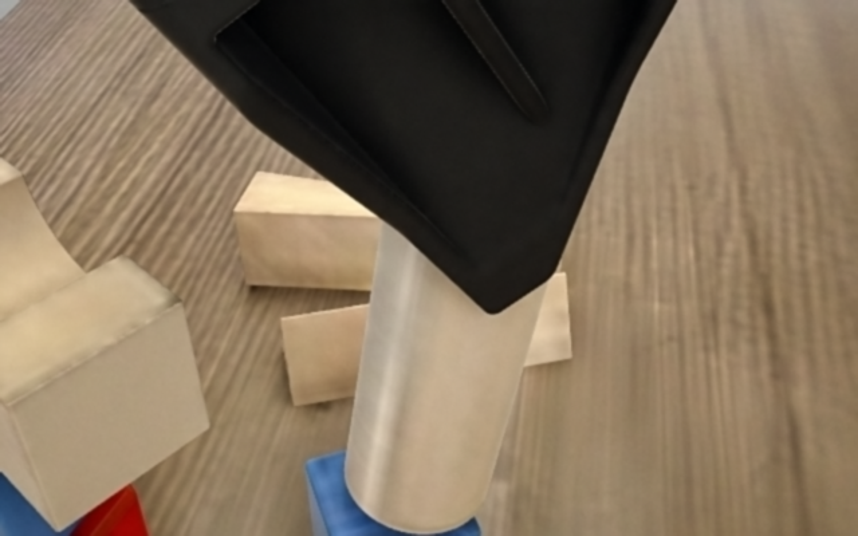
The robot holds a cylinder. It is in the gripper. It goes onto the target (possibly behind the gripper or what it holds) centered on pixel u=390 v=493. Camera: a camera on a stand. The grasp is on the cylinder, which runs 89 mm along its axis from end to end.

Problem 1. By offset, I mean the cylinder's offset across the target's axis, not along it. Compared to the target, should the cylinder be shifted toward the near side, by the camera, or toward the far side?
Toward the near side, 1.3 mm.
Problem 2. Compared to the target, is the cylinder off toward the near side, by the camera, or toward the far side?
Toward the far side, 1.3 mm.
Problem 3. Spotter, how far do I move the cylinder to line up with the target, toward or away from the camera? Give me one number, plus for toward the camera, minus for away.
+1.3 mm
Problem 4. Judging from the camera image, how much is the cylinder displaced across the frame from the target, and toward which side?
5.3 mm toward the right
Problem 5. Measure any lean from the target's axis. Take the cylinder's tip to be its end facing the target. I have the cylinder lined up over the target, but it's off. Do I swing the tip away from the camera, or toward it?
Away from the camera.
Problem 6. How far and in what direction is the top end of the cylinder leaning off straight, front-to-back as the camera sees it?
2° away from the camera
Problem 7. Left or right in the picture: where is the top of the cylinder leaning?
Right
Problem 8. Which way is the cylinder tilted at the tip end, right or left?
Left
